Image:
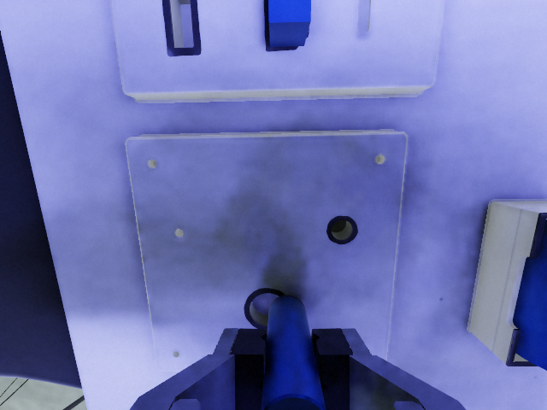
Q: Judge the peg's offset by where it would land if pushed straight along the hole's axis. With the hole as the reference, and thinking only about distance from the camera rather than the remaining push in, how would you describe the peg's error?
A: Closer to the camera than the target
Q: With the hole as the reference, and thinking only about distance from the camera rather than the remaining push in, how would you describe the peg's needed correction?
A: Further from the camera
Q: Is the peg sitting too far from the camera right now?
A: No
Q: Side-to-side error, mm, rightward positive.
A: 8.5 mm
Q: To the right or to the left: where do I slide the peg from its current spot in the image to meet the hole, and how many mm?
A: To the left, 8.5 mm
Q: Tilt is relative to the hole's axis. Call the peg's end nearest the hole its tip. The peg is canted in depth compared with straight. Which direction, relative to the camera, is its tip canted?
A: Away from the camera
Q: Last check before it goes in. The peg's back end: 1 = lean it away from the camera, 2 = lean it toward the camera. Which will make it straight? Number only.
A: 1
